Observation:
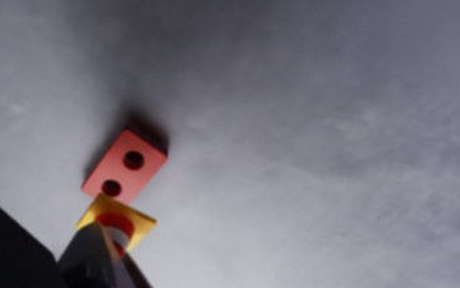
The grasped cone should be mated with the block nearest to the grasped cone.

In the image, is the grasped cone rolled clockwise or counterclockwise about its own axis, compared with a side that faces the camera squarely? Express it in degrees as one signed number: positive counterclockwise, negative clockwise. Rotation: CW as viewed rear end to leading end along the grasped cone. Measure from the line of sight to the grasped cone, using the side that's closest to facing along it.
-15
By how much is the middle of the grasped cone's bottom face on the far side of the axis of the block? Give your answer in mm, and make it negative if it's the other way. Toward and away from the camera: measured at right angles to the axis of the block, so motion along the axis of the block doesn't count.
6
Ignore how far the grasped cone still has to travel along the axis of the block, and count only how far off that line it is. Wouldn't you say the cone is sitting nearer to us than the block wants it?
No
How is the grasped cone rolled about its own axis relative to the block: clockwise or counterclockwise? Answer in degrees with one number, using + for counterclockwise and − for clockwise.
4
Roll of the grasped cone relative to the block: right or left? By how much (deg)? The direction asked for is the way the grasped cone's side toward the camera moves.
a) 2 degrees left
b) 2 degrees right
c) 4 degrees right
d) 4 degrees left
d
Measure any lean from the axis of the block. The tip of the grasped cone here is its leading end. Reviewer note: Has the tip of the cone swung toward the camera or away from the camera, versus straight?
The tip has swung 14° toward the camera.
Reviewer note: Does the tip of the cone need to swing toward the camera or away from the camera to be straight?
The tip needs to swing 14° away from the camera.
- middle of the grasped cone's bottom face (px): (115, 222)
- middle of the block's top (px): (122, 174)
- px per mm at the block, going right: 2.0
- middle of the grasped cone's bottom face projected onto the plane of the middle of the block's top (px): (125, 187)
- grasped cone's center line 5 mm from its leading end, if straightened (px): (113, 229)
